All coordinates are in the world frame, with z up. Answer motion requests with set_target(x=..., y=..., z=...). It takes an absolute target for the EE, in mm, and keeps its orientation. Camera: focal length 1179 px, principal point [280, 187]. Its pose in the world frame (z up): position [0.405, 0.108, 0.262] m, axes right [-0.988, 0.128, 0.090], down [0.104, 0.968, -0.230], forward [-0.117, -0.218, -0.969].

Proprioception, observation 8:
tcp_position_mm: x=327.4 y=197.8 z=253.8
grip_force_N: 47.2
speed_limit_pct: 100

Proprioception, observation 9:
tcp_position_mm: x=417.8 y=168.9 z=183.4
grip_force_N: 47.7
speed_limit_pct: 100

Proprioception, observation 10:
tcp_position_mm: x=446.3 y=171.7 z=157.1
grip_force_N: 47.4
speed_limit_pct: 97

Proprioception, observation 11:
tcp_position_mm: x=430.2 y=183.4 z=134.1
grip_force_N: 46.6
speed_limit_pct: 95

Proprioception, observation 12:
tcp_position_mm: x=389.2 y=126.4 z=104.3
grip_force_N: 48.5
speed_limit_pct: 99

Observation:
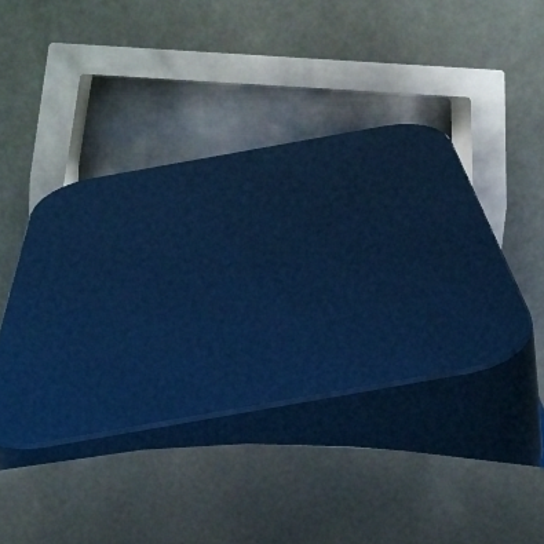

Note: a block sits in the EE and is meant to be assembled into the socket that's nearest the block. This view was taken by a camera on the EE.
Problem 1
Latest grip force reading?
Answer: 48.5 N

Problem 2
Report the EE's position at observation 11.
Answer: x=430.2 y=183.4 z=134.1

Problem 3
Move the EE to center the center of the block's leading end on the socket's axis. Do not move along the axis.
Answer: set_target(x=389.3, y=122.3, z=106.4)
